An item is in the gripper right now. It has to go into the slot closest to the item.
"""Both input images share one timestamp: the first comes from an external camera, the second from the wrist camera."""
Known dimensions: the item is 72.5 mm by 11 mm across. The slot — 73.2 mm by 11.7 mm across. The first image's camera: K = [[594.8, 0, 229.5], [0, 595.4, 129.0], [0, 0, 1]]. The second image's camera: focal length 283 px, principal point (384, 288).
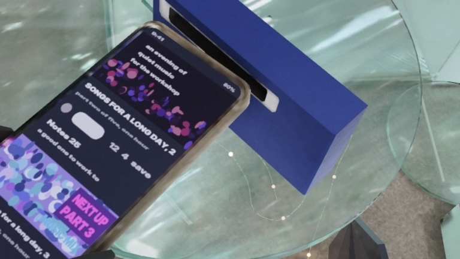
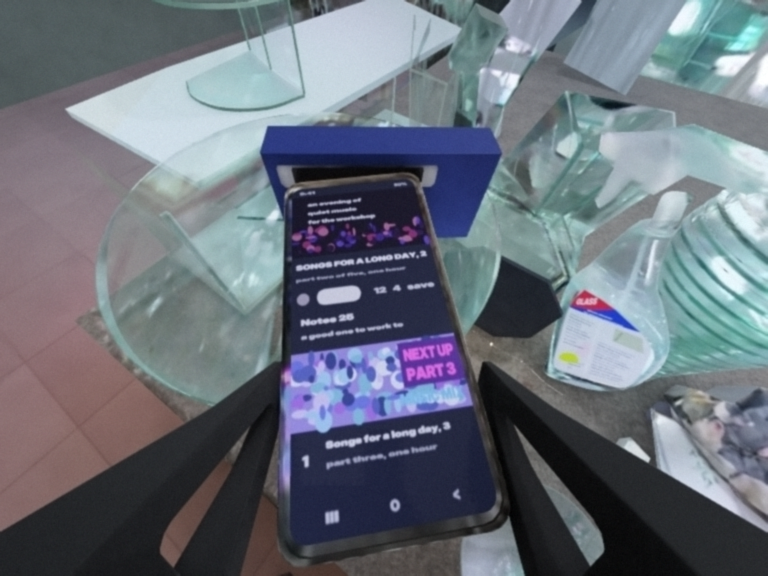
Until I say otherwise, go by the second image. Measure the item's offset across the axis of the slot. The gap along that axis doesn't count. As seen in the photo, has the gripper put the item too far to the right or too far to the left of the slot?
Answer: It has put it too far to the left.

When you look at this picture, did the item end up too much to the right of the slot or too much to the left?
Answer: left

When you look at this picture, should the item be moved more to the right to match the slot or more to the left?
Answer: right

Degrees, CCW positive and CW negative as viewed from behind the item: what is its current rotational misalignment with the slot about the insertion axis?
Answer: 2.5°

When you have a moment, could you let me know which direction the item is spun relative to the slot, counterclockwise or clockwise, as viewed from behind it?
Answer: Counterclockwise

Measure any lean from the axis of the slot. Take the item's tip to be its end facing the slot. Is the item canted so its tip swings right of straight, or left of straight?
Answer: Left

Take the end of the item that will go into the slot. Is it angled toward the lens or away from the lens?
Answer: Toward the lens

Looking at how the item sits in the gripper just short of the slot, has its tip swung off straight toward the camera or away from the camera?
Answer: Its tip has swung 4.3° toward the camera.

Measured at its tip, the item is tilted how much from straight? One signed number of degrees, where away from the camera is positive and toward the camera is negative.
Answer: -4.3°
